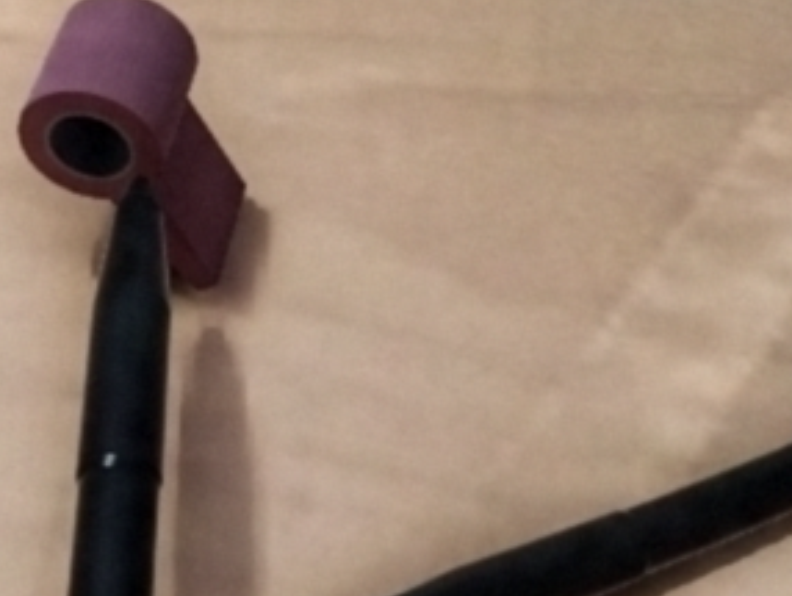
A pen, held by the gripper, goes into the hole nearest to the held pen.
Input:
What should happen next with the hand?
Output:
Tilt the pen's tail end 11° left and 6° away from the camera, pivoting on its leading end. Shift the pen 6.7 mm left. Then guide it straight in.

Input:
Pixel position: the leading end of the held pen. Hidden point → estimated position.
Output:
(140, 180)

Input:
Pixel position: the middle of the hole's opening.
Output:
(89, 146)

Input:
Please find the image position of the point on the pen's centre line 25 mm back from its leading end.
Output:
(130, 352)

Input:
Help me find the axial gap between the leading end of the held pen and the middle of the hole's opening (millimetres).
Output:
2.1

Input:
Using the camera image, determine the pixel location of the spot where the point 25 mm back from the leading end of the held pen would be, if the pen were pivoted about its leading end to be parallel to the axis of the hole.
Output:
(77, 354)

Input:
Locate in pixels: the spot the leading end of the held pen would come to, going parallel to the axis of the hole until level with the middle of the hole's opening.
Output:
(145, 167)

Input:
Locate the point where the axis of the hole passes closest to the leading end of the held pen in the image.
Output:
(84, 160)

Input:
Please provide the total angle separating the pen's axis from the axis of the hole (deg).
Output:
13
